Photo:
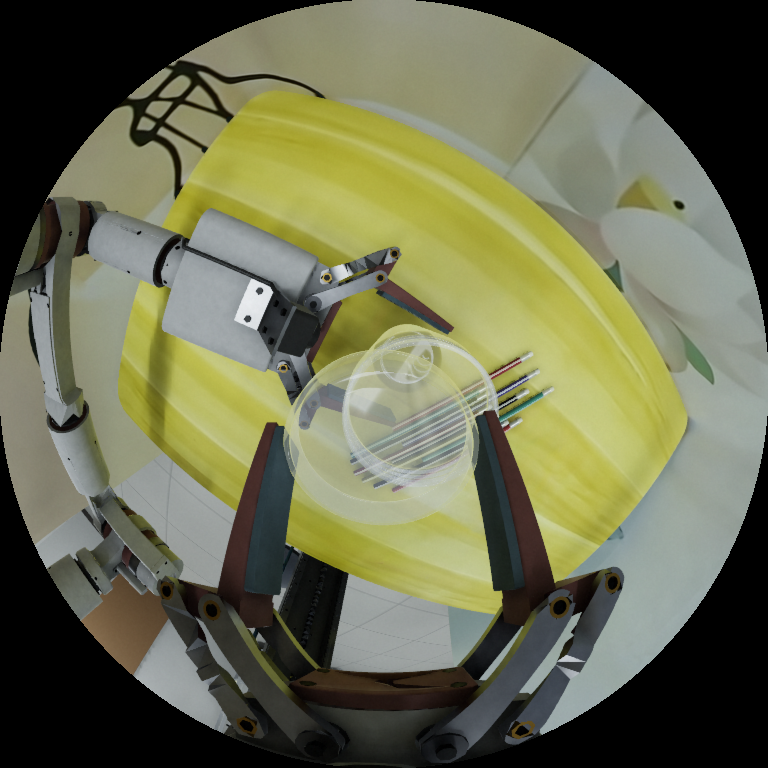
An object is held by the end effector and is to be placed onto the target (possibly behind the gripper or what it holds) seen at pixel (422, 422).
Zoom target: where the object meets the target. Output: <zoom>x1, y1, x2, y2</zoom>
<zoom>220, 250, 580, 610</zoom>
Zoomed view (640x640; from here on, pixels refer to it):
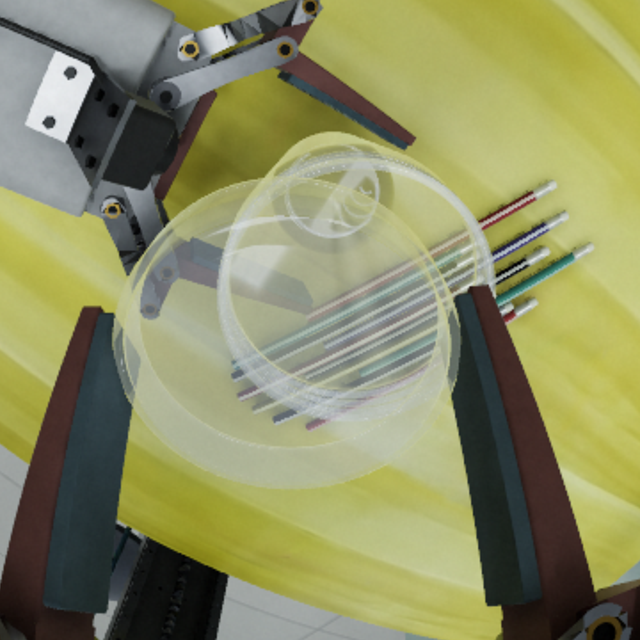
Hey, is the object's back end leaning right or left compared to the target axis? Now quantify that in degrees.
Right, 1 deg
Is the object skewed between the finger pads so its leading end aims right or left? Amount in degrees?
Right, 1 deg
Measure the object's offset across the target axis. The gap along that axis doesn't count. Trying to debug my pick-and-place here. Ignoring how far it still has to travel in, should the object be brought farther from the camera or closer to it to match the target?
Closer
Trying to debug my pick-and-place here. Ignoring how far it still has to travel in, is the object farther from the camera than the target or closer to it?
Farther
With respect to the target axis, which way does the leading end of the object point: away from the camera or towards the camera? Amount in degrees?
Towards, 5 deg
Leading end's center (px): (287, 336)
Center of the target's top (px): (359, 305)
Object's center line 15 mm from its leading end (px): (284, 375)
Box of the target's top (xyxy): [215, 159, 494, 423]
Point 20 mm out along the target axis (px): (368, 345)
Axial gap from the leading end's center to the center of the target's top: 5.2 mm
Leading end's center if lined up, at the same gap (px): (361, 314)
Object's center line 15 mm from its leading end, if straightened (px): (282, 370)
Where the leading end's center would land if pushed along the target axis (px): (288, 327)
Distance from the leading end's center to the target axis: 17.2 mm
